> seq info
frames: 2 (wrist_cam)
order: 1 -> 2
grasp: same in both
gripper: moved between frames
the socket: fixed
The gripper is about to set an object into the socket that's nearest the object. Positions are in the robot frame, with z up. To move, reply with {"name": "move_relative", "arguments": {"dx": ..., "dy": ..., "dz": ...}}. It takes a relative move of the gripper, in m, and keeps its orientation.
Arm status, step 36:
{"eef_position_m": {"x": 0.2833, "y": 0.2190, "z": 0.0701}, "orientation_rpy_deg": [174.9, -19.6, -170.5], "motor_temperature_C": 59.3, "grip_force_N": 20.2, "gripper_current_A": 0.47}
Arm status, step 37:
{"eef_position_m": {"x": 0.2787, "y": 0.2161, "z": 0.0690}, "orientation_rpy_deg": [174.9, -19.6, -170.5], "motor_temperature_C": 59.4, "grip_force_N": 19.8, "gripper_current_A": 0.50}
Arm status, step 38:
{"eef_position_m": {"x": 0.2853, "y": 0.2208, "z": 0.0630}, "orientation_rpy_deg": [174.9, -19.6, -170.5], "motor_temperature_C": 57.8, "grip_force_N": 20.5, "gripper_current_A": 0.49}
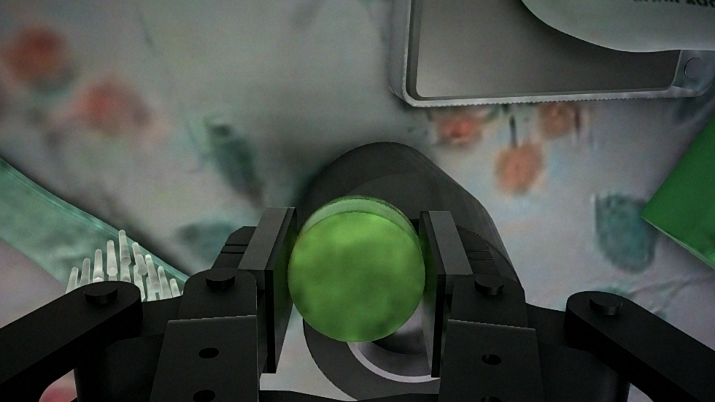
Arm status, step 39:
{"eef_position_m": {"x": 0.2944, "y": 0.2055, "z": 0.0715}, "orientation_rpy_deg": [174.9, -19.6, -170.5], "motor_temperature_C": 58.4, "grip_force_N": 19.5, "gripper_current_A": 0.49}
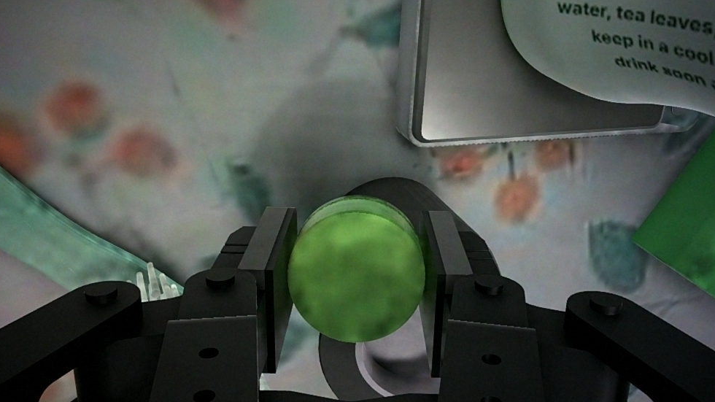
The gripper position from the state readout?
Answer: {"x": 0.2944, "y": 0.2055, "z": 0.0715}
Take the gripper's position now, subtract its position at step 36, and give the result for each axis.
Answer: {"x": 0.0111, "y": -0.0135, "z": 0.0014}
